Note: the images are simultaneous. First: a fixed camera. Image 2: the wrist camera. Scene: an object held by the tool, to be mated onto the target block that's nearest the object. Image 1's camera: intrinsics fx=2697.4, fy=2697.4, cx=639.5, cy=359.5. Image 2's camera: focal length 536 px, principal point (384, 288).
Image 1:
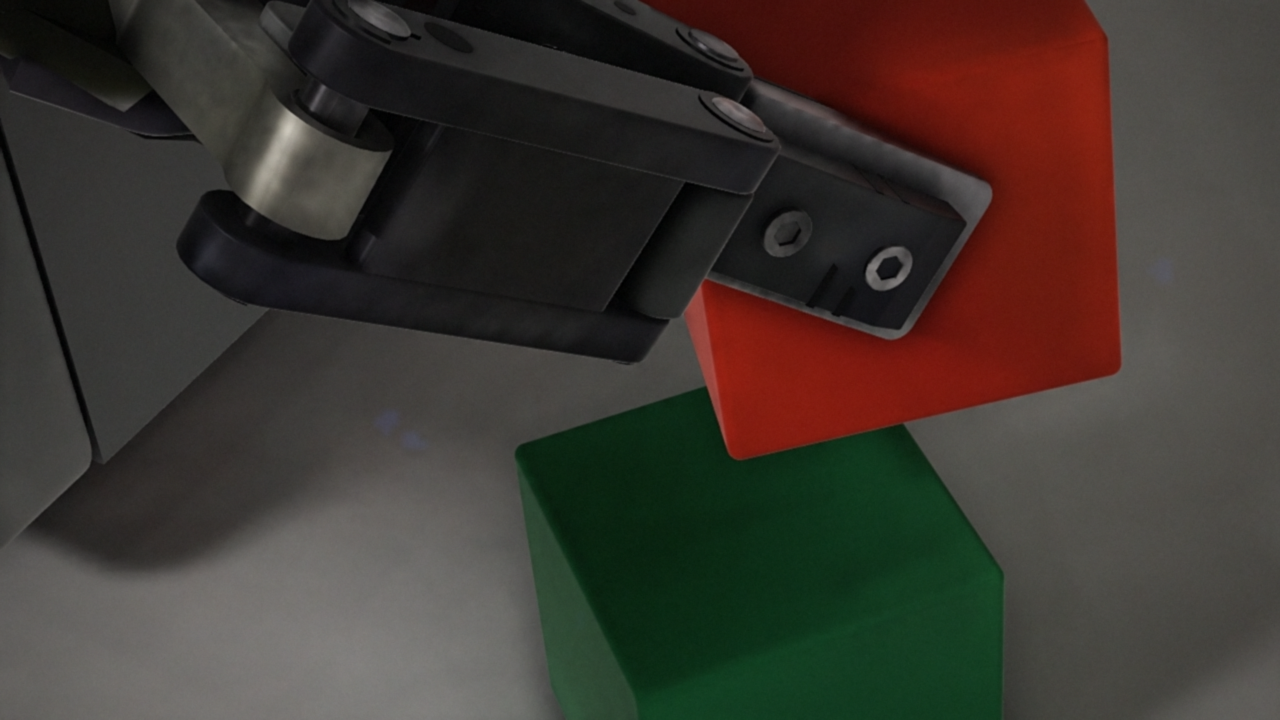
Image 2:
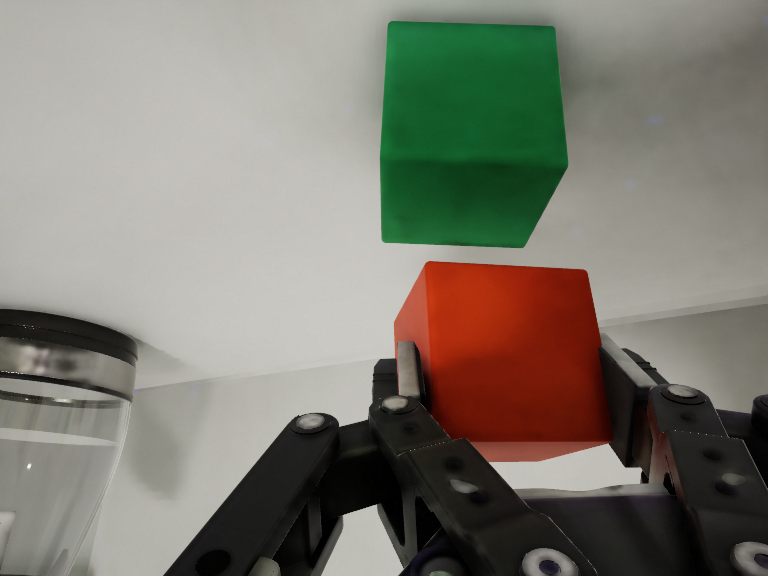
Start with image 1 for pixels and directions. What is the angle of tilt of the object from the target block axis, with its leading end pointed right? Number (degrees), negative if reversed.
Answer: +4
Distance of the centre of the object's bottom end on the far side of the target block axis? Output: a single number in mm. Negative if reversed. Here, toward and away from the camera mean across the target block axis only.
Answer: +17
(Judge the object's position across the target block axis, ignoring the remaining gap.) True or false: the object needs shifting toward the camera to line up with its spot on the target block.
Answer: True
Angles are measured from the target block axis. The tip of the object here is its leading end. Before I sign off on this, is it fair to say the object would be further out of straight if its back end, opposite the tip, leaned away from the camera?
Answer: Yes
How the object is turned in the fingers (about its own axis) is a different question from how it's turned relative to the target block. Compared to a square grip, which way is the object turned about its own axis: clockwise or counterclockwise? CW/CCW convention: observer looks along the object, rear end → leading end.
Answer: Clockwise
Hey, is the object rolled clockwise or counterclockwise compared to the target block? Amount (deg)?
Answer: Clockwise, 10°
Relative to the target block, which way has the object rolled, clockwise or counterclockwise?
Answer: Clockwise
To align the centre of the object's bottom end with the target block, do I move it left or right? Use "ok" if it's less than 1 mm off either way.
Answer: Left
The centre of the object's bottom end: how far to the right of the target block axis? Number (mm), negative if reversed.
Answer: +18
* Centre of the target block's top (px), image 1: (750, 505)
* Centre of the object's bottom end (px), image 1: (879, 304)
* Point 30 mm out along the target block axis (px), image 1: (737, 331)
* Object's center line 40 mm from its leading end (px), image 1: (850, 42)
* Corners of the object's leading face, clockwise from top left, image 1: (658, 239), (1011, 160), (1125, 377), (731, 467)
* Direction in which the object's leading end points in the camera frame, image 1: [0.14, 0.77, 0.62]
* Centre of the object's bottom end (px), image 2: (480, 296)
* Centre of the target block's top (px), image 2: (462, 211)
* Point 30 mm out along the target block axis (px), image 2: (462, 304)
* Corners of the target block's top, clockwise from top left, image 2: (378, 159), (571, 166), (524, 250), (380, 244)
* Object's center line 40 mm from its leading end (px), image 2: (494, 420)
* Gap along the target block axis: 19 mm
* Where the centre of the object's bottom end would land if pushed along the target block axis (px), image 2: (479, 245)
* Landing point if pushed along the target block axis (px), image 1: (883, 410)
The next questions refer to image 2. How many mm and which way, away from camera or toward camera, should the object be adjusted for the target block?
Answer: 24 mm toward the camera.
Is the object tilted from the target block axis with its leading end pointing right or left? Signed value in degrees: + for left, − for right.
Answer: +5
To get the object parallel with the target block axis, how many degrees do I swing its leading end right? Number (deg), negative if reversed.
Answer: +5
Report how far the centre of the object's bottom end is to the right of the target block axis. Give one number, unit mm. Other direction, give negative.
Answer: +5
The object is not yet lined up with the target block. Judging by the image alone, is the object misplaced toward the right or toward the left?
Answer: Toward the right
